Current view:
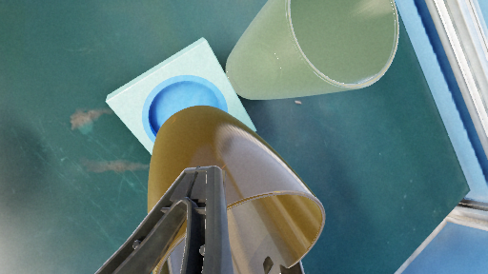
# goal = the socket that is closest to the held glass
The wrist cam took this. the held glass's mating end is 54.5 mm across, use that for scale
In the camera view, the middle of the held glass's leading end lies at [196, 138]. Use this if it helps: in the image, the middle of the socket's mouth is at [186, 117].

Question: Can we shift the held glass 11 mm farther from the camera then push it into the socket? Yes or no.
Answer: No. Swing the held glass's rear end 13.0° closer to the camera, pivoting on its leading end. Then make that move, and push it straight in.
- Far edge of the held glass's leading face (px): [206, 164]
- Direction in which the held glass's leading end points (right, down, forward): [-0.38, -0.59, 0.71]
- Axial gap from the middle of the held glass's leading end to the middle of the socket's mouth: 62 mm
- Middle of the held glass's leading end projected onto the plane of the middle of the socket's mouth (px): [182, 104]
